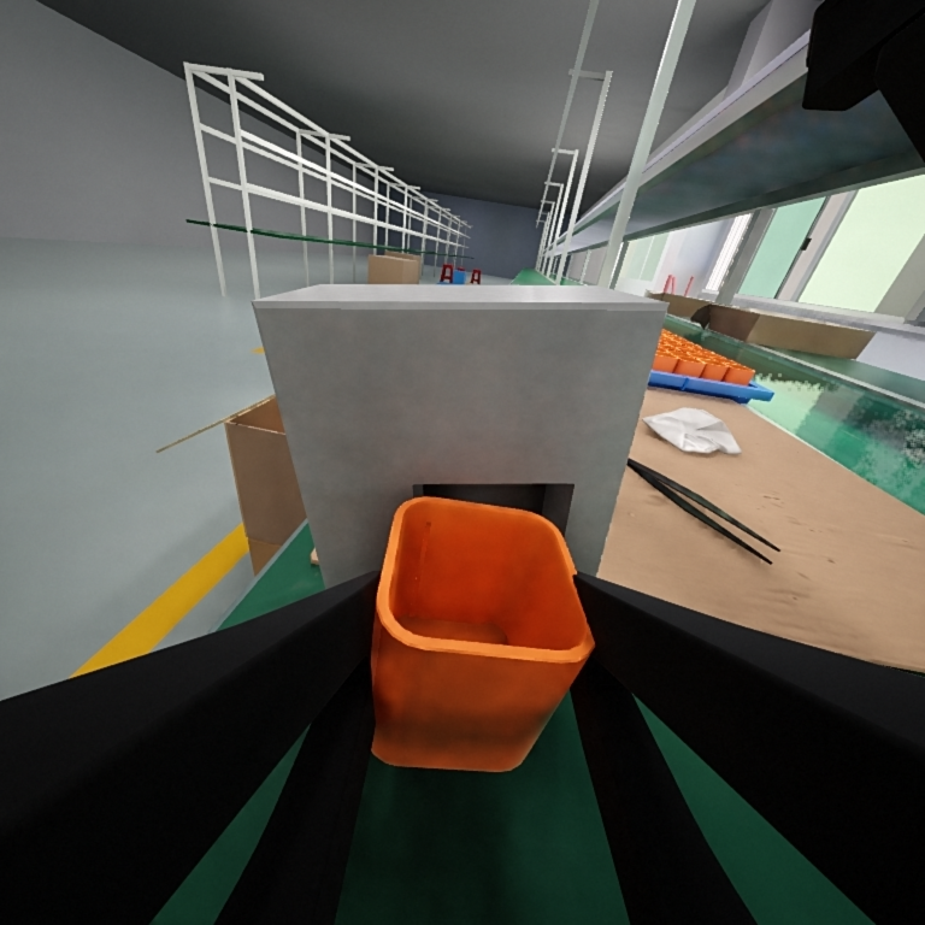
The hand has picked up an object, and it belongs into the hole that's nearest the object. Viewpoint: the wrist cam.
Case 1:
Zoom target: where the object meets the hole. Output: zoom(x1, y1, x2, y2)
zoom(250, 440, 600, 790)
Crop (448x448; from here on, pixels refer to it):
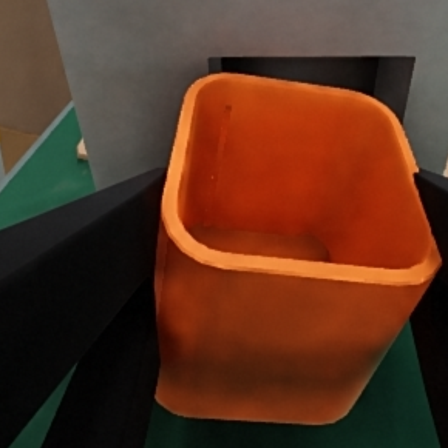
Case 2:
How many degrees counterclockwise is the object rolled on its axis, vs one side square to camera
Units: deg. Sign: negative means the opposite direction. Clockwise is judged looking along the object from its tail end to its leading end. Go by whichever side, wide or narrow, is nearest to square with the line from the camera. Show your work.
Across its leading end, its midline runs from (197, 150) to (343, 169)
Square to the camera, that would run from (197, 162) to (346, 157)
So it's rolled about 13° clockwise
So: -13
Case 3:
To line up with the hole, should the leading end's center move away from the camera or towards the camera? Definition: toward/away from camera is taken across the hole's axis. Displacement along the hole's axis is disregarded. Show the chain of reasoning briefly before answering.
Leading end at (271, 160), hole at (307, 142)
Gap along the axis ≈ 2.3 mm
Pushed straight in, it lands at (271, 150)
Its miss has a component of 6.0 px away from the camera
Scale that way ≈ 4.16 px/mm
Offset = 6.0 / 4.16 = 1.4 mm
So: towards
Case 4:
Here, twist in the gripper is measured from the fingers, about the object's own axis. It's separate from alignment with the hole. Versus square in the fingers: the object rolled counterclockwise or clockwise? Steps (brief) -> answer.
Across its leading end, its midline runs from (197, 150) to (343, 169)
Square in the fingers, that would run from (197, 161) to (346, 159)
So it's rolled about 11° clockwise
So: clockwise
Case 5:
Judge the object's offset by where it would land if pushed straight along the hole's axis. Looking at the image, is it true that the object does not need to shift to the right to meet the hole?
No
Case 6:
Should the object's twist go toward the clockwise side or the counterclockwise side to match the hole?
counterclockwise
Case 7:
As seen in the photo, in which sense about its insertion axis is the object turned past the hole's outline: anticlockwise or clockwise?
clockwise
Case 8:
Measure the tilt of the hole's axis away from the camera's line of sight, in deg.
44°
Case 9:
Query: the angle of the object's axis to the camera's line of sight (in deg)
45°
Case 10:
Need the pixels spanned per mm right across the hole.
5.7
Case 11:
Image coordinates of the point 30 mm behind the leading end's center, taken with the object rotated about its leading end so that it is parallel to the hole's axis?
(277, 345)
